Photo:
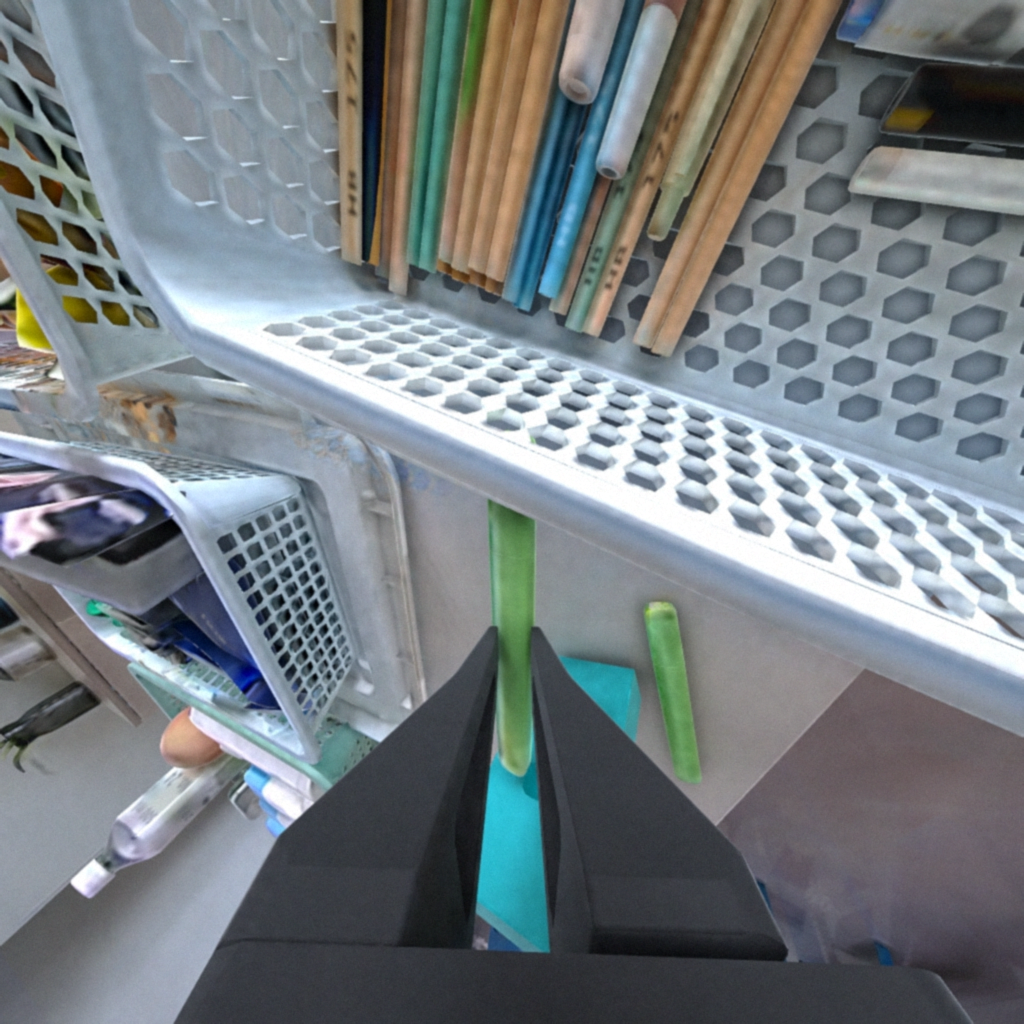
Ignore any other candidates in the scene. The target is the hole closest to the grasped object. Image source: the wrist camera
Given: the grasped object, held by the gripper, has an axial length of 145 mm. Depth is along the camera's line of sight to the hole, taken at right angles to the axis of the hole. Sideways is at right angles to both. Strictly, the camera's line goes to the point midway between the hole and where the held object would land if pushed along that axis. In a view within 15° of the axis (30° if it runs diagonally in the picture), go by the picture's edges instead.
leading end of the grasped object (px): (514, 764)
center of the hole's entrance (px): (543, 782)
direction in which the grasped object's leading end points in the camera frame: [0.01, 0.94, 0.34]
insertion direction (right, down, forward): [0.30, 0.90, 0.32]
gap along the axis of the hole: 18 mm
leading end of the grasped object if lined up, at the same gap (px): (532, 757)
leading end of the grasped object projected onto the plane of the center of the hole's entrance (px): (526, 788)

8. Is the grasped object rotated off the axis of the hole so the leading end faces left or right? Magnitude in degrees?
16° left

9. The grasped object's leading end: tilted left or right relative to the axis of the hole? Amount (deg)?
16° left

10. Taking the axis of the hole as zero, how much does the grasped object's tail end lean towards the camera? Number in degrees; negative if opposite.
7
